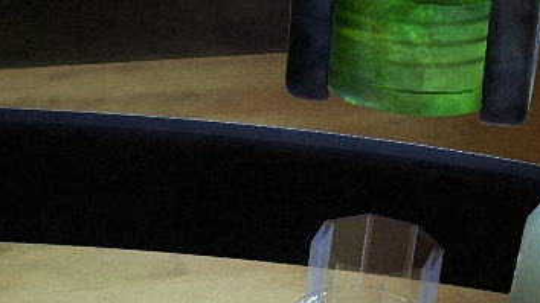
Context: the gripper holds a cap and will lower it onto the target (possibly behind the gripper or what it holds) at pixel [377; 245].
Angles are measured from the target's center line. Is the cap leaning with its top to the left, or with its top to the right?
Top to the left
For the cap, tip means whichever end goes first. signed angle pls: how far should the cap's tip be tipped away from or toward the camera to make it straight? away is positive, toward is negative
+9°
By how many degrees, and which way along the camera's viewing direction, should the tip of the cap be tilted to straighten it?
9° away from the camera
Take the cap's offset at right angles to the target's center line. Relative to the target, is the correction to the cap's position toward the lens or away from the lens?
Toward the lens
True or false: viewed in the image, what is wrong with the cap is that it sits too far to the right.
True
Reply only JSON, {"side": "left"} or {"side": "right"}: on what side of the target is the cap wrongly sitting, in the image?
{"side": "right"}
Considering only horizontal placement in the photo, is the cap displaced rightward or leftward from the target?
It's displaced rightward.
